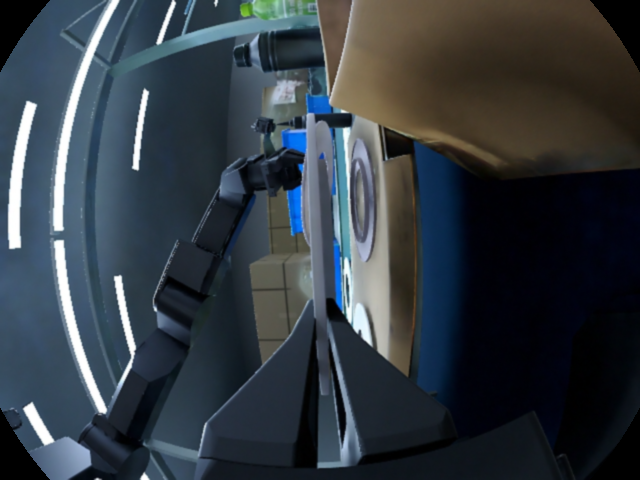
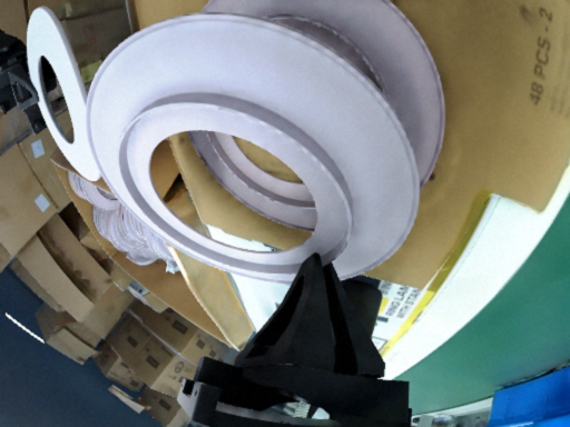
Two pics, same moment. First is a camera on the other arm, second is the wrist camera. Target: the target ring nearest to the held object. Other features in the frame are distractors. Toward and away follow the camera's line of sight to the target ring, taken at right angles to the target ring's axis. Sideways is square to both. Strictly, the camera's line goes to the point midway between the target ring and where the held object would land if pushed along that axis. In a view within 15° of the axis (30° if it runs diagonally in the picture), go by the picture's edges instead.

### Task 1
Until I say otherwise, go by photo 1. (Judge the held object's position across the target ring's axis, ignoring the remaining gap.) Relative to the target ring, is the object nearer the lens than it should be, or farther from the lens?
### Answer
Nearer

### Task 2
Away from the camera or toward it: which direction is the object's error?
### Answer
Toward the camera.

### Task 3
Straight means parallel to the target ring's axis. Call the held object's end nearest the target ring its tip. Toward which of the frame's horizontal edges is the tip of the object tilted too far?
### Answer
Toward the bottom edge

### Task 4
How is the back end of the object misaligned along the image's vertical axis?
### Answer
Tilted up

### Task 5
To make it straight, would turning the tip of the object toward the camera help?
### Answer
No
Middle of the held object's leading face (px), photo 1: (322, 184)
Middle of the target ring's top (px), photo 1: (355, 200)
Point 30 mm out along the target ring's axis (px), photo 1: (337, 201)
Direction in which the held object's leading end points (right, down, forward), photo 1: [0.97, 0.12, -0.19]
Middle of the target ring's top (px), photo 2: (279, 124)
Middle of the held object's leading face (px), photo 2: (227, 203)
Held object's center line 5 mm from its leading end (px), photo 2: (224, 210)
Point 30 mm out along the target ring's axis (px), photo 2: (253, 144)
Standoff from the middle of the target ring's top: 52.5 mm
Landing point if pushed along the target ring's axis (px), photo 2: (271, 158)
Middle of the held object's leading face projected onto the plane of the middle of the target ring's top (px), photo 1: (355, 182)

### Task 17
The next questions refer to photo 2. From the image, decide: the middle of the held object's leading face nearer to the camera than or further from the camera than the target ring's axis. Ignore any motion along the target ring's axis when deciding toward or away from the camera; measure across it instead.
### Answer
Further

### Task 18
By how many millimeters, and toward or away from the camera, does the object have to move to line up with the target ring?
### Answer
24.7 mm toward the camera.
